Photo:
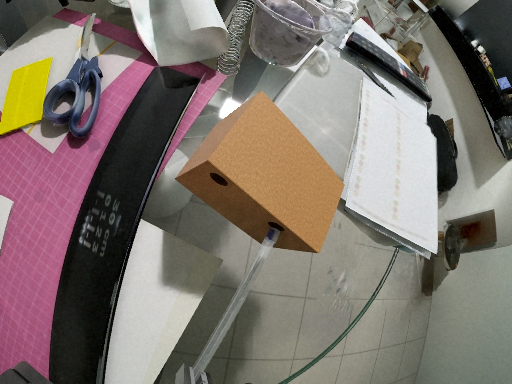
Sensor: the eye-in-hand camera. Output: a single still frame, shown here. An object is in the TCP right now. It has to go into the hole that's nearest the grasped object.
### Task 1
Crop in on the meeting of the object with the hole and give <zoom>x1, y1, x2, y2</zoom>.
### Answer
<zoom>220, 180, 320, 280</zoom>
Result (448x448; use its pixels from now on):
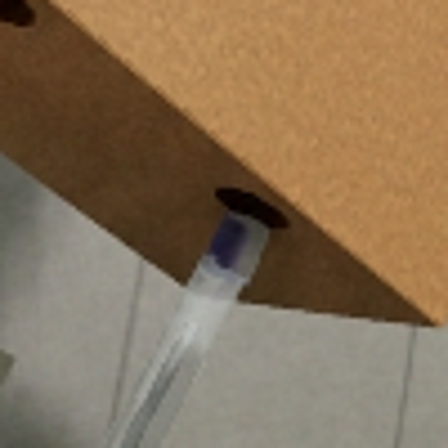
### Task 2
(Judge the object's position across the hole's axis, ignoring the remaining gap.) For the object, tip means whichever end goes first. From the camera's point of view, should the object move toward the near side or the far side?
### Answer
Toward the near side.
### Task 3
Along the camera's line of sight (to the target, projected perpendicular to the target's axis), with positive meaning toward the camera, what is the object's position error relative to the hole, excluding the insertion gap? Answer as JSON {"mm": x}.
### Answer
{"mm": -6.6}
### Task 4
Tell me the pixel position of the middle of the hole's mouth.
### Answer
(252,209)
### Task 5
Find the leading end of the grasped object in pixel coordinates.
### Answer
(247,222)
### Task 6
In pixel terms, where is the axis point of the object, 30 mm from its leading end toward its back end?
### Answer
(158,395)
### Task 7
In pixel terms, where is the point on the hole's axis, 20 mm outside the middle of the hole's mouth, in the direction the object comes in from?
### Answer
(192,328)
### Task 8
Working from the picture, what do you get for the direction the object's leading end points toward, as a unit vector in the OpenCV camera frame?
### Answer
[0.45, -0.79, 0.42]
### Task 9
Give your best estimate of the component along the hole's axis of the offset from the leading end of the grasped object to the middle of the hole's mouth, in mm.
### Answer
0.0 mm
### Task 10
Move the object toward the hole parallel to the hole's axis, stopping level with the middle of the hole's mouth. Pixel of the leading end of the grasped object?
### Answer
(247,221)
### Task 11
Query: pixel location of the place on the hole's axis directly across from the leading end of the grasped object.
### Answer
(252,209)
